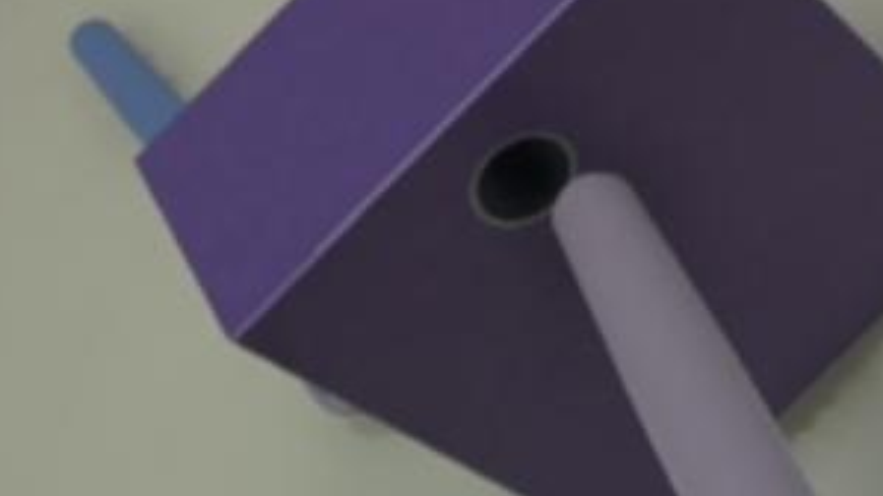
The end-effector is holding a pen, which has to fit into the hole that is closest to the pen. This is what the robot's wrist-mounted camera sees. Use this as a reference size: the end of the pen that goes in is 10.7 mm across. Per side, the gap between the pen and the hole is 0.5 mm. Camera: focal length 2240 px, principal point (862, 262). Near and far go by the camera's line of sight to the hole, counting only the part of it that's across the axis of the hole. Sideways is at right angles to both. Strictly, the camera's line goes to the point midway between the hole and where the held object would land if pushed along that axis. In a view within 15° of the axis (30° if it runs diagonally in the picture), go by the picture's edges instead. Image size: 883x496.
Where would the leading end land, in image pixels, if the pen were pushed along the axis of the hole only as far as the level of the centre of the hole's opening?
(562, 164)

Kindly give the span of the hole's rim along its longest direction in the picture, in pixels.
103

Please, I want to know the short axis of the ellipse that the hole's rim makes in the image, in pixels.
74

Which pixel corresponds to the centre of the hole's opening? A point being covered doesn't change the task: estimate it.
(524, 179)

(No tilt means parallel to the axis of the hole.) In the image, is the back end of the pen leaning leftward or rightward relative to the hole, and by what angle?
Leftward, 5°

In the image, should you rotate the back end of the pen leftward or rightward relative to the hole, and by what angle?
Rightward, 5°

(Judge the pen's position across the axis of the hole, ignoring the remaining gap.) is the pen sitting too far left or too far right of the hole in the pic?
too far right

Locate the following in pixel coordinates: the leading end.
(589, 201)

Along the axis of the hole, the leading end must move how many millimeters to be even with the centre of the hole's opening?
7.6 mm

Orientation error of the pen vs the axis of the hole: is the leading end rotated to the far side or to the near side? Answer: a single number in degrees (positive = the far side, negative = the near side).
9

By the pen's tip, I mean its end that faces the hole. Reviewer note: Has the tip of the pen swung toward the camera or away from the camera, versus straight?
The tip has swung 9° away from the camera.

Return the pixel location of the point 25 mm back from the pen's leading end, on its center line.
(656, 325)

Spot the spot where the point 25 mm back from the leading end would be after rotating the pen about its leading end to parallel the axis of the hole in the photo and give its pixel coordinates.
(688, 334)

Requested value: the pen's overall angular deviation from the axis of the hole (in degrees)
10
